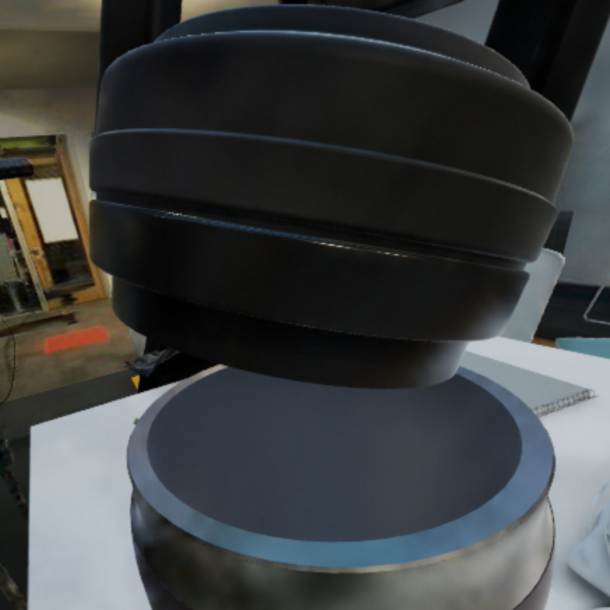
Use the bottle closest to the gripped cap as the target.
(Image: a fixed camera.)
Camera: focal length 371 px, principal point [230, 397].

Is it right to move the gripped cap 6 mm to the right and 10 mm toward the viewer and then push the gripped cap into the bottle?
Not yet. Swing the gripped cap's top 15.7° to the left and 3.1° toward the viewer, pivoting on its lower end. Then make that move, and guide it straight in.
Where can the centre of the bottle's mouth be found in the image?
[313, 409]
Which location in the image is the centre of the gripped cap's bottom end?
[280, 319]
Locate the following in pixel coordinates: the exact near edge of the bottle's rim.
[330, 544]
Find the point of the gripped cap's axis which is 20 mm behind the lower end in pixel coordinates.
[301, 217]
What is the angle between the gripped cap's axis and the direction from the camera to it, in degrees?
77.7
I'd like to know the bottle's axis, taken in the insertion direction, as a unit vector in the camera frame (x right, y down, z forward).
[0.13, 0.89, 0.44]
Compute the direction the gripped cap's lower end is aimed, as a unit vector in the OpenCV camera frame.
[-0.15, 0.89, 0.43]
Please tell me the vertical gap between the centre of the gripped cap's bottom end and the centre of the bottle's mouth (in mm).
17
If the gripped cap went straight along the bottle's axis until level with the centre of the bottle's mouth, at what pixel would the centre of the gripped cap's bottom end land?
[285, 390]
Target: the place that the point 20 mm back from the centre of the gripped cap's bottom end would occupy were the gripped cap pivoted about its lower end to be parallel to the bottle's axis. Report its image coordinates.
[273, 217]
